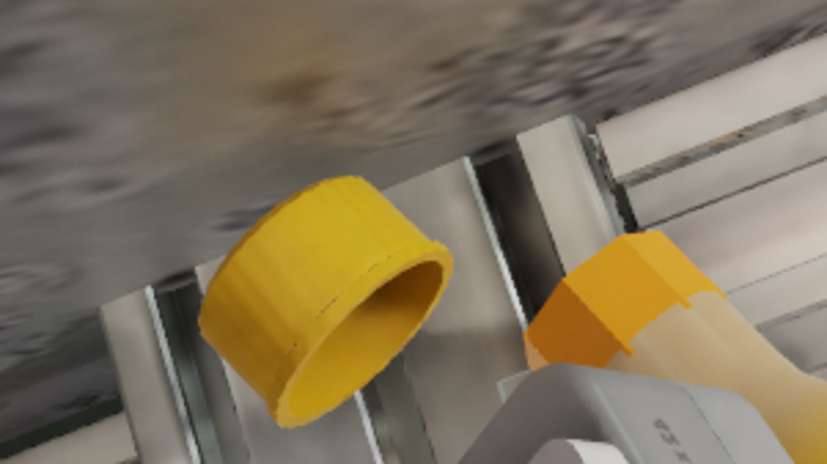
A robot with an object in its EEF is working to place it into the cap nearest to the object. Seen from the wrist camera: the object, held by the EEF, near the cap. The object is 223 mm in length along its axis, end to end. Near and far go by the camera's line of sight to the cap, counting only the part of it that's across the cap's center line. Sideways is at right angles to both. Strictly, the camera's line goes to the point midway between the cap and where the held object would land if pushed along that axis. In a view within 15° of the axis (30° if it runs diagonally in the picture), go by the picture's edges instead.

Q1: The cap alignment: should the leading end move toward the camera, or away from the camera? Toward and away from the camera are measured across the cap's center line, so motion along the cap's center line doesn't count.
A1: toward
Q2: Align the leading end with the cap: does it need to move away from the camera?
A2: no
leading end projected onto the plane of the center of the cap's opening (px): (511, 221)
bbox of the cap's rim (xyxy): [287, 261, 443, 416]
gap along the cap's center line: 16.8 mm
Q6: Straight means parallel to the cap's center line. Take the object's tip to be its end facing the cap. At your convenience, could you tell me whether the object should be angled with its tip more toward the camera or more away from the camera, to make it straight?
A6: Toward
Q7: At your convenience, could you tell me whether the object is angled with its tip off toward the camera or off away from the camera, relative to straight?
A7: Away
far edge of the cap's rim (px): (392, 353)
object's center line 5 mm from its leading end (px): (615, 321)
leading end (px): (593, 296)
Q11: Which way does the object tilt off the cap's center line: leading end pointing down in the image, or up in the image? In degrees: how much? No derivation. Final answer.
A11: up, 5°
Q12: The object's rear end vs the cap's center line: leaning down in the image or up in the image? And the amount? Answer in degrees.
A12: down, 5°
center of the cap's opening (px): (368, 339)
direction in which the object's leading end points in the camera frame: [-0.64, -0.64, 0.43]
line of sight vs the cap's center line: 73°
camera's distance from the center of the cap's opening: 19.2 cm
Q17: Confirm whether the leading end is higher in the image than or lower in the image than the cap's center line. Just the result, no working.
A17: higher
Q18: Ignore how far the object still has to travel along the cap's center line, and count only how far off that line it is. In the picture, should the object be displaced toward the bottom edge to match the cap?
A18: Yes
